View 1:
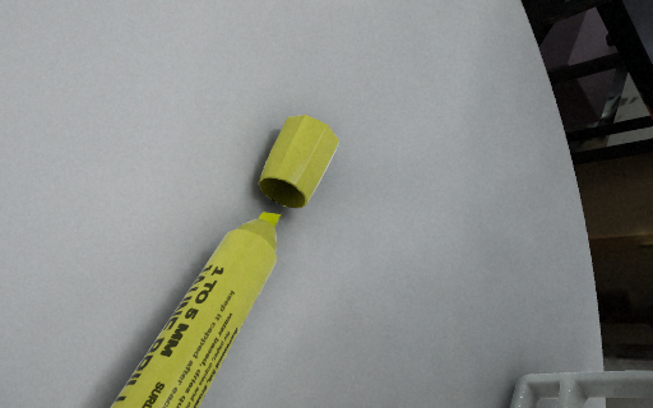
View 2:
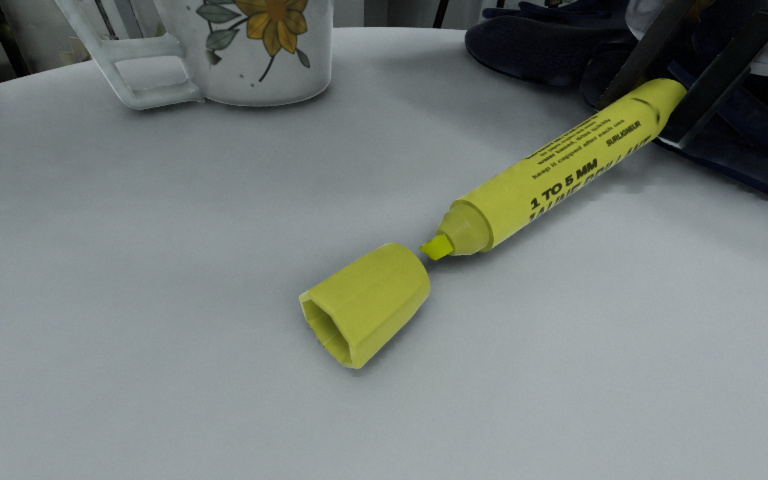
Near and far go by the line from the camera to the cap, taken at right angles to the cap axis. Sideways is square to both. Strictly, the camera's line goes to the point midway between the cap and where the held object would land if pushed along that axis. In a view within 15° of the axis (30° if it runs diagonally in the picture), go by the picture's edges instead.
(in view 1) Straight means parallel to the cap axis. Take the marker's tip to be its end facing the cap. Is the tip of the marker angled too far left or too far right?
Too far right

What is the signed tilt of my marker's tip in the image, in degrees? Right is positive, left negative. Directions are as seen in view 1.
3°

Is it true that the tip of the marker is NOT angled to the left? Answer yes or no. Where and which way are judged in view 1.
yes

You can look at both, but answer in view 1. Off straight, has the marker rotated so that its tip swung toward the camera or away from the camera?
Away from the camera

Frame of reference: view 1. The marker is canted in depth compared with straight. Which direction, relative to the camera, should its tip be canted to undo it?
Toward the camera

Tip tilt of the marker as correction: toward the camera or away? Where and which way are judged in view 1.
As correction, the tip should be tilted 14° toward the camera.
